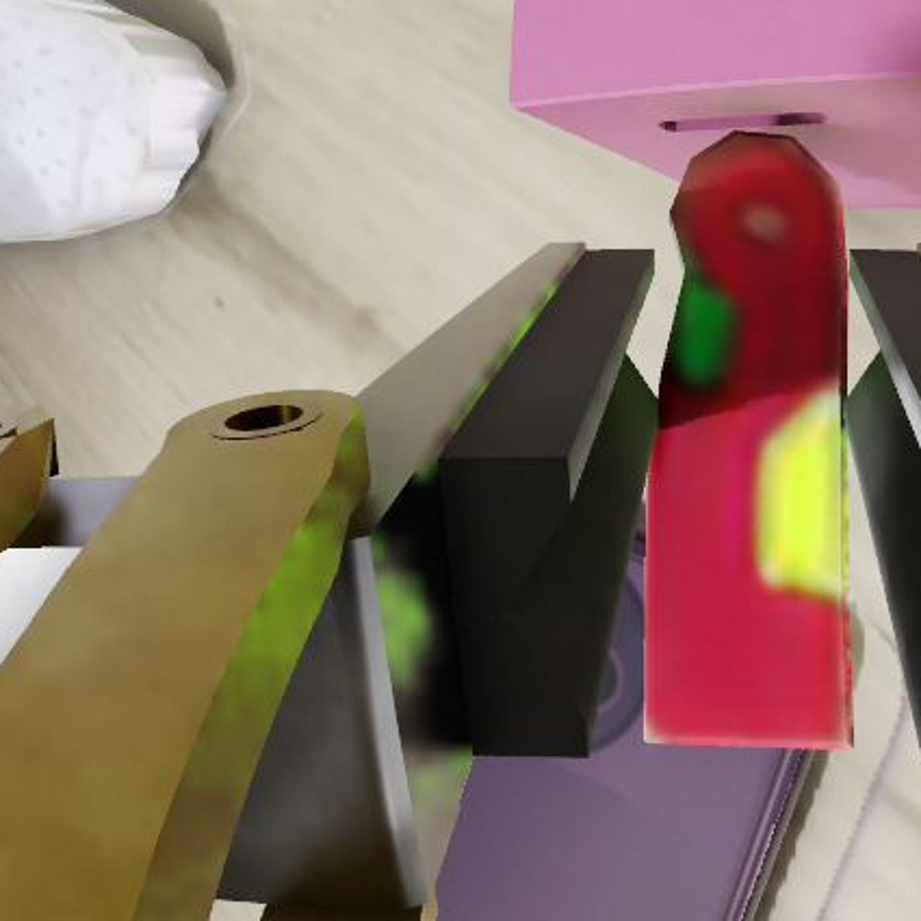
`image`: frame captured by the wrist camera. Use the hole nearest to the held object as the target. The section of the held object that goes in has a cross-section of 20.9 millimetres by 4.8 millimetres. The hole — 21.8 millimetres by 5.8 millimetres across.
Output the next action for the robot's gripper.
Tilt the held object's back end 8 degrees away from the viewer, pivoting on its leading end. Turn it 18 degrees anticlockwise, as seen from its back end. Shift the held object 0.19 cm to the left and 0.42 cm away from the viewer. Then guide it straight in.
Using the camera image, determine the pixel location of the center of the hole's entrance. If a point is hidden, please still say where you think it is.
(742, 122)
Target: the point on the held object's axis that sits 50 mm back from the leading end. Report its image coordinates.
(754, 558)
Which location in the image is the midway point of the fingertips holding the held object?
(751, 339)
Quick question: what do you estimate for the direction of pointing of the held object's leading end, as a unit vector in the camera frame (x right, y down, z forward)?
[0.01, -1.00, -0.01]
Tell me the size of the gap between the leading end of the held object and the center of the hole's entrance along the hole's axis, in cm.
0.25 cm
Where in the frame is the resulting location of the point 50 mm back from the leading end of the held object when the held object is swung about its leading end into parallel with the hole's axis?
(747, 554)
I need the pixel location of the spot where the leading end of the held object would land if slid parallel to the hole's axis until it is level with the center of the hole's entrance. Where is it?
(758, 114)
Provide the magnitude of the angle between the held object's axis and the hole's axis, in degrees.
8 degrees
